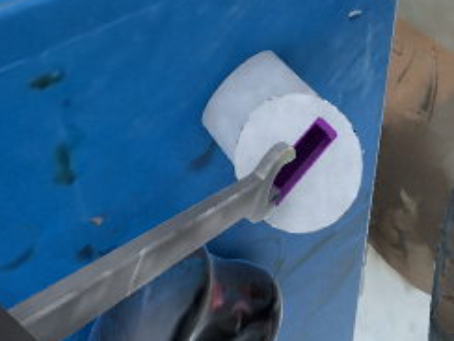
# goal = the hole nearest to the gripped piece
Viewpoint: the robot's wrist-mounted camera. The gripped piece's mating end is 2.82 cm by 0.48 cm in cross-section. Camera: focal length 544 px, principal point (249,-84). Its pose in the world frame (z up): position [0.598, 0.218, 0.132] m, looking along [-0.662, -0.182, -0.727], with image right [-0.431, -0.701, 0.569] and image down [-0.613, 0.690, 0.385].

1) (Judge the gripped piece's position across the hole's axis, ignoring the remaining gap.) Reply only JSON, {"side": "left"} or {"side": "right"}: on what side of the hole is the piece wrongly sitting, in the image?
{"side": "left"}

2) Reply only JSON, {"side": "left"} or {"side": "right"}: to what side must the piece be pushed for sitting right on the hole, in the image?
{"side": "right"}

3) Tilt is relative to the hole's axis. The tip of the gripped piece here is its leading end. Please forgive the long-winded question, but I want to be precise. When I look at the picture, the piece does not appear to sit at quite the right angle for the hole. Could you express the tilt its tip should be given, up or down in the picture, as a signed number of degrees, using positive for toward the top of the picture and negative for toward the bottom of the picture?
-7.5°

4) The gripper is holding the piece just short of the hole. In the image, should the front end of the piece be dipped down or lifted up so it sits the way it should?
down

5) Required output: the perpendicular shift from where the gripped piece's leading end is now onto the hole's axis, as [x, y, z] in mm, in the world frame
[-1.3, -5.9, 2.1]

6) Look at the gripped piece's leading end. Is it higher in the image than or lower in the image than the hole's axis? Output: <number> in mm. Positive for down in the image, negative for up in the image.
+2.4

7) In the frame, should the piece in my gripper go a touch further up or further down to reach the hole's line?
up

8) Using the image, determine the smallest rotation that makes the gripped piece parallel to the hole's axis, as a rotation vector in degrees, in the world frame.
[12, -12, -19]

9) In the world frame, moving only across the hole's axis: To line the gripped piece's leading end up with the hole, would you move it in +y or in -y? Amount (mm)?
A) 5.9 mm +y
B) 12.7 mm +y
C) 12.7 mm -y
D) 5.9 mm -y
D

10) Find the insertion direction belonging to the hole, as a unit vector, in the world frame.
[-0.85, 0.00, -0.53]

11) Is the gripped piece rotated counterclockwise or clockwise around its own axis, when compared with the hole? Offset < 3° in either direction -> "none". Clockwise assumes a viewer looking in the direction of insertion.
counterclockwise

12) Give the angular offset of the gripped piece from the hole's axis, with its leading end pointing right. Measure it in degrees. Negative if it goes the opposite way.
+24.6
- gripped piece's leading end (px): (283,172)
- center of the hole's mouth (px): (298,160)
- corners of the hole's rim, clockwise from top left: (316,122), (332,138), (279,200), (262,183)
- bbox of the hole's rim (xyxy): [262, 122, 332, 200]
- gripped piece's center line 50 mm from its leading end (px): (213,216)
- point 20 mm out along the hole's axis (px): (299,166)
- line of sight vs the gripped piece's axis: 28.9°
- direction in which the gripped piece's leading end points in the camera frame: [0.47, 0.15, 0.87]

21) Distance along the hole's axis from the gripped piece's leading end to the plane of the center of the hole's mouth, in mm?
Unclear from nearly end-on: probably 12 to 38 mm. A look from the side would help.
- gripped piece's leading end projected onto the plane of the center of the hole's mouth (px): (283,167)
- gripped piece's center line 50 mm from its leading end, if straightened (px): (283,195)
